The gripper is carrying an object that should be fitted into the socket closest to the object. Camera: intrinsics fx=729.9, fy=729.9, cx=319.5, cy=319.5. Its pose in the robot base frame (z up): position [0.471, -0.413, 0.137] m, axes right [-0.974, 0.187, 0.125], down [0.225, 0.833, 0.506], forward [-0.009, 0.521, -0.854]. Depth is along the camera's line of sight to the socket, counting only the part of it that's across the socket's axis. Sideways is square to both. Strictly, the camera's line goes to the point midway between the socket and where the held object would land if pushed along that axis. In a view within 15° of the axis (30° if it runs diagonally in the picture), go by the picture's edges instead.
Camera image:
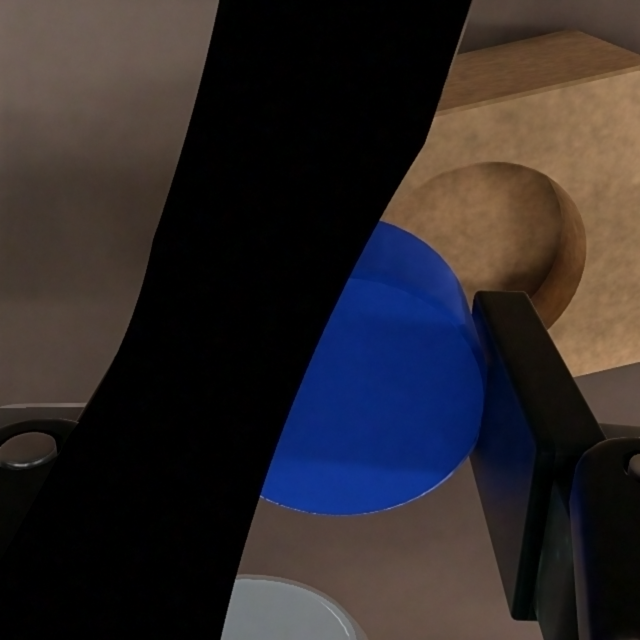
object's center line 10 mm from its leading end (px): (338, 376)
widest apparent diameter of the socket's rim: 235 px
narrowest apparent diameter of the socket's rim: 193 px
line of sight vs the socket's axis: 33°
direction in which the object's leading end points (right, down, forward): [0.03, -0.49, 0.87]
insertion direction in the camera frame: [-0.12, -0.51, 0.85]
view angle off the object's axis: 31°
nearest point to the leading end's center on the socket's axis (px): (511, 326)
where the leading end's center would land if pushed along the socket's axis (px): (323, 282)

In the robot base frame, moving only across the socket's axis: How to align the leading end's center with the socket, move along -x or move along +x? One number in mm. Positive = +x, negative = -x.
-25.5

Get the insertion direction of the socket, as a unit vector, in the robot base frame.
[0.00, 0.00, -1.00]

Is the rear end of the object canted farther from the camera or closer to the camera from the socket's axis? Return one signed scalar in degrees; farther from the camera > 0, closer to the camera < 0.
-5

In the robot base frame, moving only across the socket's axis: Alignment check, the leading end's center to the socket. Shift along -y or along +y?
+y

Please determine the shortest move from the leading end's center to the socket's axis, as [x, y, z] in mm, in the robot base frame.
[-25.5, 4.8, 0.0]

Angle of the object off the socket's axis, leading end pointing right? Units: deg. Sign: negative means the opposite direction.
8

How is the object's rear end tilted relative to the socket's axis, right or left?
left
